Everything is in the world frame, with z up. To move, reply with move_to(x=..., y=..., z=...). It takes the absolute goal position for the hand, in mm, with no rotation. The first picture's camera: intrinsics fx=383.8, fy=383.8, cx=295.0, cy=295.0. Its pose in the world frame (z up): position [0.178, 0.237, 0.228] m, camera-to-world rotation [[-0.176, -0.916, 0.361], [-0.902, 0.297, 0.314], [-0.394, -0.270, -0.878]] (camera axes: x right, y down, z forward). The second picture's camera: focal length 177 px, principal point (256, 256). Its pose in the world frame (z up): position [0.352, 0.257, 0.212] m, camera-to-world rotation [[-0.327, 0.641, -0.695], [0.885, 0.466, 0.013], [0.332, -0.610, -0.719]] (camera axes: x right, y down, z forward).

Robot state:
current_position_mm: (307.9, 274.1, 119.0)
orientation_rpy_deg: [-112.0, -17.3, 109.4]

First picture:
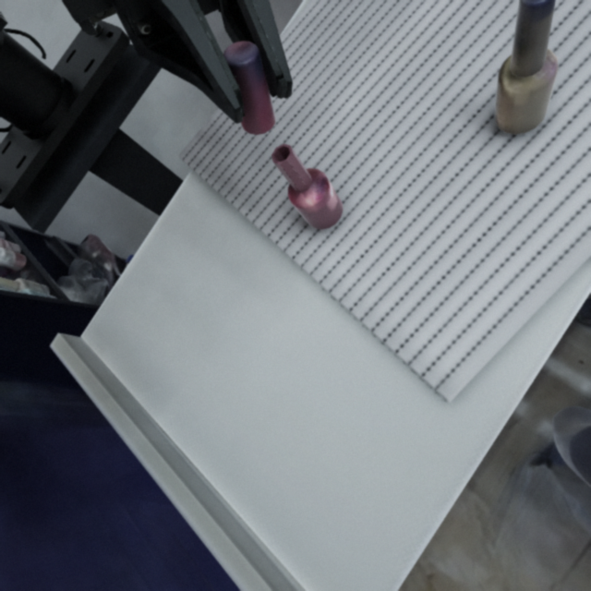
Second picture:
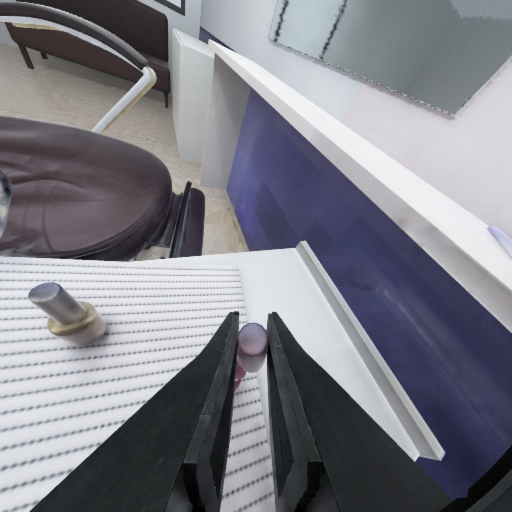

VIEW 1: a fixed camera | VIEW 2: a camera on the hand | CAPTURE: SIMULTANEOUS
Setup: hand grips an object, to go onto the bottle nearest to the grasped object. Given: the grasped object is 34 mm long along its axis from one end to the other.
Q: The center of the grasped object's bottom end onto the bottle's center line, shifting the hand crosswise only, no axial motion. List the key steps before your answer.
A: Now at (307.9, 274.1, 119.0)
Move by (2.6, 0.6, 0.0)
x: 307.9 + 2.6 = 310.5
y: 274.1 + 0.6 = 274.7
z: 119.0 + 0.0 = 119.0
=> move_to(x=310.5, y=274.7, z=119.0)
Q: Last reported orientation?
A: [-112.0, -17.3, 109.4]
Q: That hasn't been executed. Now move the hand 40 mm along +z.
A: move_to(x=307.9, y=274.1, z=159.0)
